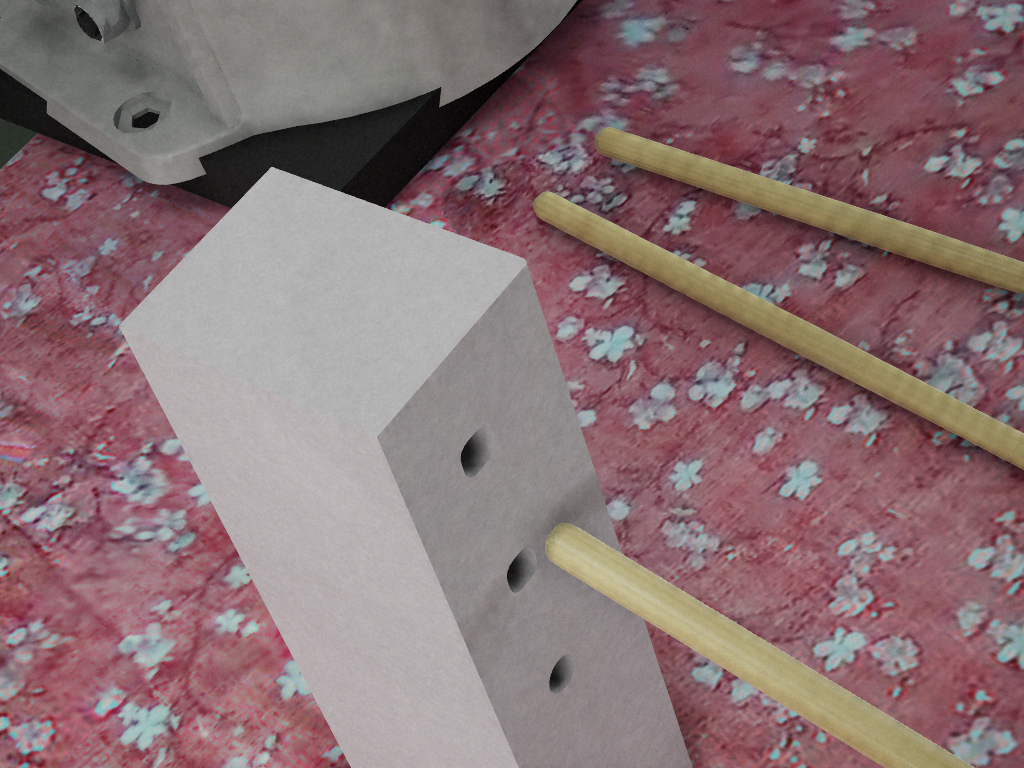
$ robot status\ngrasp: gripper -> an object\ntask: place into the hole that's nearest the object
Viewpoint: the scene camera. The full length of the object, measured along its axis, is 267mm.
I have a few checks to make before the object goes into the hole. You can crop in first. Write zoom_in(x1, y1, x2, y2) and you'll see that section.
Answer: zoom_in(460, 410, 690, 640)
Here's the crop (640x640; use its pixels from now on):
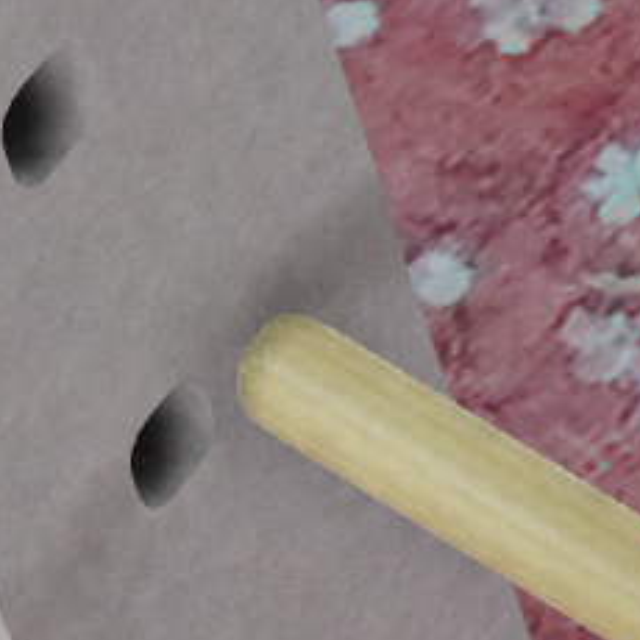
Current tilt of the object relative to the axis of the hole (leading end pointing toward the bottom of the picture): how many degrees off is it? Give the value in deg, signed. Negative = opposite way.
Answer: -7
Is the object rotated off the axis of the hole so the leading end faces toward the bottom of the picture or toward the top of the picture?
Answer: up
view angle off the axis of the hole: 59°
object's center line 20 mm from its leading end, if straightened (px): (513, 466)
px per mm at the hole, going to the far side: 8.1
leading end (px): (251, 350)
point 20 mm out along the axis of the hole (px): (431, 560)
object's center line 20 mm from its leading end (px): (520, 514)
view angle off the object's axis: 74°
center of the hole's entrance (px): (172, 443)
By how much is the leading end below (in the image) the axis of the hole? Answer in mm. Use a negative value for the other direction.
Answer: -7.3
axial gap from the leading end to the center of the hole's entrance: 3.2 mm
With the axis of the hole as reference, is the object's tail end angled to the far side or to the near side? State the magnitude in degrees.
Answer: far side, 14°
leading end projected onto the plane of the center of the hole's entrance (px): (211, 332)
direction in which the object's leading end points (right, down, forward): [-0.81, -0.48, 0.33]
